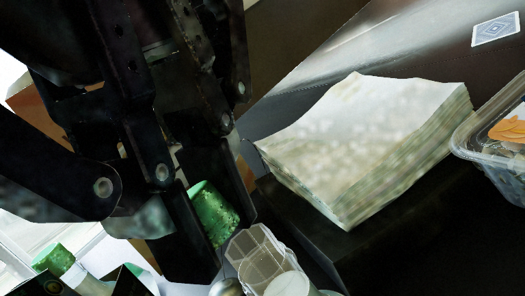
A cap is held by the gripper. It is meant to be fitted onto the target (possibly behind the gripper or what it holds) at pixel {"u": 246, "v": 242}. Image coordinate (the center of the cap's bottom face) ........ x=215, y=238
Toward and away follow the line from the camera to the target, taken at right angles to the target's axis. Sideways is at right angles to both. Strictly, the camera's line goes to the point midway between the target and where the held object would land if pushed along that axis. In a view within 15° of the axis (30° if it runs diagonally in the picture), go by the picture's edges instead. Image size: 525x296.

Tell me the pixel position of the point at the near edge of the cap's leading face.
x=220, y=247
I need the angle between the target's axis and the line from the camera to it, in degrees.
58 deg
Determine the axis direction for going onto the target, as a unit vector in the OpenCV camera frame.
[0.51, 0.78, 0.37]
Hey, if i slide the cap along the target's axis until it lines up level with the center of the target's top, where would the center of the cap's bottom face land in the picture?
x=227, y=254
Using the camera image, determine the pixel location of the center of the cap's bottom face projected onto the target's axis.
x=234, y=226
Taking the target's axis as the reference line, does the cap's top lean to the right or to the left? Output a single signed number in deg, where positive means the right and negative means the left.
-3
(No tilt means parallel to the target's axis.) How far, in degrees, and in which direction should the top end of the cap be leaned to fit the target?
3° to the right
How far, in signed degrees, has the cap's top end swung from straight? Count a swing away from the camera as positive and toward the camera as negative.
+13°
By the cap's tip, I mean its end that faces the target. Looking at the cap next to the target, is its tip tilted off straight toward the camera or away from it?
Its tip is tilted off toward the camera.
